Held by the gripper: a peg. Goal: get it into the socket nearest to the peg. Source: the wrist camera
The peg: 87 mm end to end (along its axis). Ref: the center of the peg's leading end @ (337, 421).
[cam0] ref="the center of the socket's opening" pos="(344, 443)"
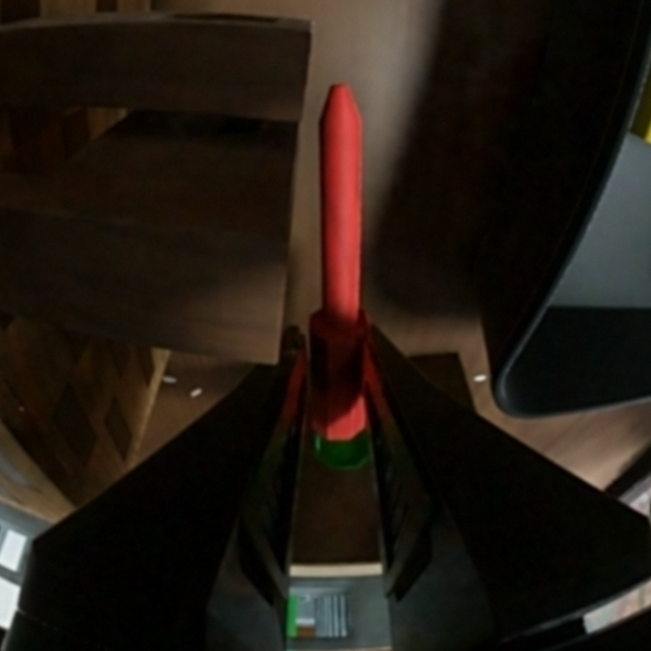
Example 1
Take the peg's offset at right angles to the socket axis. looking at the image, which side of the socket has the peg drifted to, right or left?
left
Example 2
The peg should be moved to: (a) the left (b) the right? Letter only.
b
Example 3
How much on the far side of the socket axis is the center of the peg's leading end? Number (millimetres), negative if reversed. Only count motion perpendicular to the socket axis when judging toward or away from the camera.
0
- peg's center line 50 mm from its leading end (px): (339, 264)
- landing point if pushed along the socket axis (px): (337, 443)
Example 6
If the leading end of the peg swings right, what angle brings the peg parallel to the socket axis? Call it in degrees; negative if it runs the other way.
0
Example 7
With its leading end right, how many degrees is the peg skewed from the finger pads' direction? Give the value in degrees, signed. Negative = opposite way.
-1
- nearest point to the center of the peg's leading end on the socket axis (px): (345, 421)
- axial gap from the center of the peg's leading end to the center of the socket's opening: 13 mm
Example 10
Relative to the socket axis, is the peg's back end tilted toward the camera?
no
